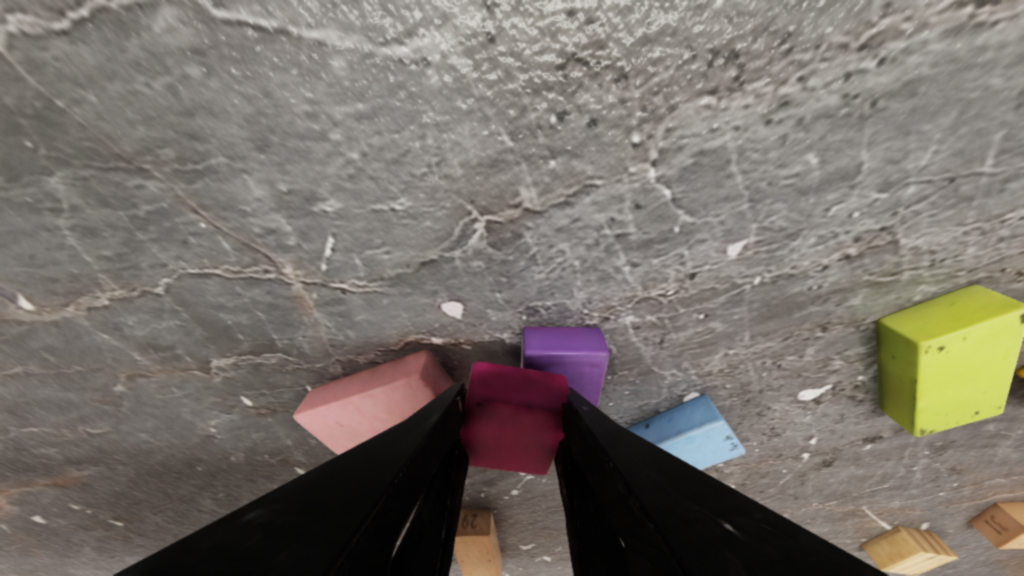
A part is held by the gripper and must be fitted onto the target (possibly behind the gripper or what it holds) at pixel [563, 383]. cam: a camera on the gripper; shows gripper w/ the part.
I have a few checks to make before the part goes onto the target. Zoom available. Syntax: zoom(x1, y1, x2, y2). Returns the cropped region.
zoom(440, 270, 730, 560)
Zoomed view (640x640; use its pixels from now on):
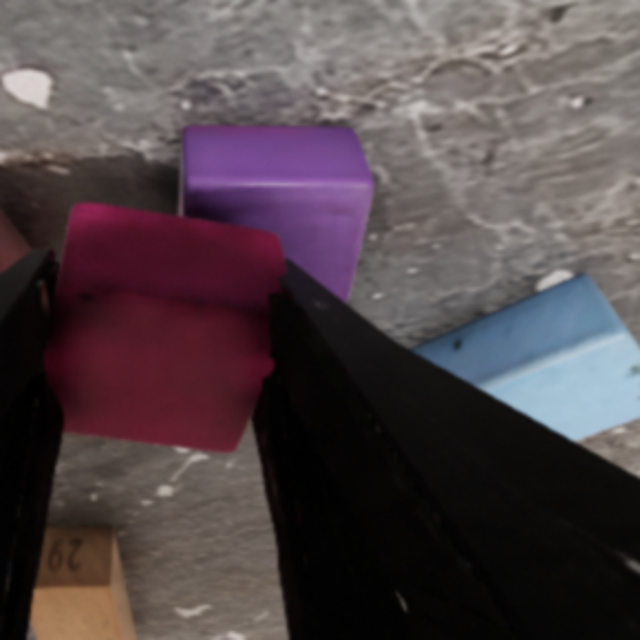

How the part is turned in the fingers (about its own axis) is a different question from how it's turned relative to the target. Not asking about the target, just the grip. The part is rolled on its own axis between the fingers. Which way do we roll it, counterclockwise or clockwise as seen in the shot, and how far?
Counterclockwise, 12°

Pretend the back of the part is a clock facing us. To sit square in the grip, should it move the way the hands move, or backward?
It should move backward, 12°.

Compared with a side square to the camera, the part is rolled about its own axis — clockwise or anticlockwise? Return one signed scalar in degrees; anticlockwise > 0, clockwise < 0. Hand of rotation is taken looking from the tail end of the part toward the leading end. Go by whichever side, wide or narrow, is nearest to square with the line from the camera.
-11

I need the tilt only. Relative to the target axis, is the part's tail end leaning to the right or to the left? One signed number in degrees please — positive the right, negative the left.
0

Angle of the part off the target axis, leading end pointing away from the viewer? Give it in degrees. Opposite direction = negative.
2

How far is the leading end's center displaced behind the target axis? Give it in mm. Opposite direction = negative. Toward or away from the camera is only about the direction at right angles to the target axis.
-5

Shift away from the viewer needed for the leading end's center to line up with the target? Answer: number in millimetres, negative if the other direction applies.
5

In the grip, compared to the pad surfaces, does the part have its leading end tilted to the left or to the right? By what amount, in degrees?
0 degrees

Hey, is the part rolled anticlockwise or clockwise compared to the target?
Clockwise

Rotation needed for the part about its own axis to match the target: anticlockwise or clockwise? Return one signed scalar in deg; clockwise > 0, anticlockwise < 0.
-11

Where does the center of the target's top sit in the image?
[272, 249]

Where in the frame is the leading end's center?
[156, 287]

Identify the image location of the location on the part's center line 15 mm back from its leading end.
[156, 376]

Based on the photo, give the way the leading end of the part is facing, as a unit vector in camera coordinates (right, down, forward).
[0.00, -0.48, 0.88]

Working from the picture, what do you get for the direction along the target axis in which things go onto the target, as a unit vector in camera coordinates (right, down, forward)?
[0.00, -0.51, 0.86]

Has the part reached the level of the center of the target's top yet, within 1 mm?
No

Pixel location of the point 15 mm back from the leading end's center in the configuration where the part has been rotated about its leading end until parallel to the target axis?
[156, 379]

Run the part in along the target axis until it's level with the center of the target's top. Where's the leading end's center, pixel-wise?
[157, 237]
